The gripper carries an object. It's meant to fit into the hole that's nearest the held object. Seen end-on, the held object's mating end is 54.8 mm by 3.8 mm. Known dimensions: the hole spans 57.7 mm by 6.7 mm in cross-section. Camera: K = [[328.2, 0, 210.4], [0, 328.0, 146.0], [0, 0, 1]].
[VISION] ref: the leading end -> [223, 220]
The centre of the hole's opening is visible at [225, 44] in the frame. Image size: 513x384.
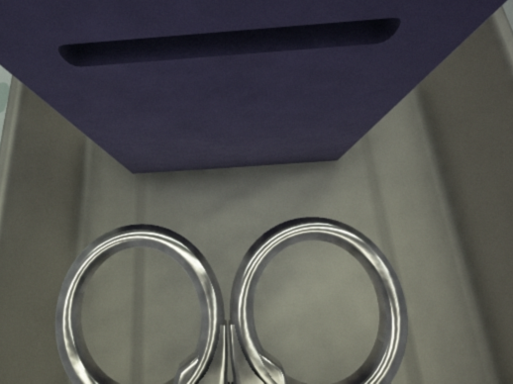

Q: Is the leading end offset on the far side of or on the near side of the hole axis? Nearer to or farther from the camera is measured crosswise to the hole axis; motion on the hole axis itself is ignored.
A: Far side

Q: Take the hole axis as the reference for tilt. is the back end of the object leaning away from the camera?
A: yes

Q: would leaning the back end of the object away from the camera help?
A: no

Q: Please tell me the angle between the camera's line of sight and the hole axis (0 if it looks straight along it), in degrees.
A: 54°

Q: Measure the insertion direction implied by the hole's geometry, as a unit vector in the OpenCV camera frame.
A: [-0.04, -0.95, 0.32]

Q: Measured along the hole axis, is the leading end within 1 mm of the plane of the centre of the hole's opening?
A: No

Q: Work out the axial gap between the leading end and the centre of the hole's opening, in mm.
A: 28.9 mm

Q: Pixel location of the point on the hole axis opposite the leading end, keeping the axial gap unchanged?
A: [237, 213]

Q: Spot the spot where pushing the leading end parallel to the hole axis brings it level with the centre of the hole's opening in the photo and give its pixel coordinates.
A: [214, 69]
